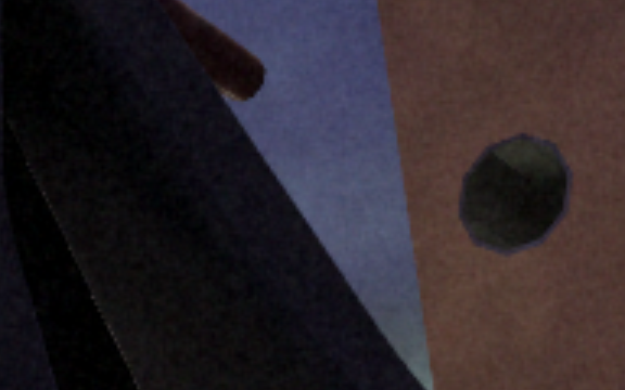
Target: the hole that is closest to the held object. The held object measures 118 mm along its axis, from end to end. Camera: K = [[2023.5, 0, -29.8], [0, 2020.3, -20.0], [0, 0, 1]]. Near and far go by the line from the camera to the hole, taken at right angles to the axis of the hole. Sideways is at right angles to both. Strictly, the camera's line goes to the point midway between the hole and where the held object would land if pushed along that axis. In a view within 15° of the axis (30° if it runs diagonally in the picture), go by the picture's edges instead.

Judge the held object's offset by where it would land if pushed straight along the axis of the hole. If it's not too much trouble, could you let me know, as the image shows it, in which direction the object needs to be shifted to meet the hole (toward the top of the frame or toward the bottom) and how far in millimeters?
Toward the top of the frame, 3.7 mm
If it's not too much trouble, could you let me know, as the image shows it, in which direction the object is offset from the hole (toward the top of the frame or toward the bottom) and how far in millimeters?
Toward the bottom of the frame, 3.7 mm
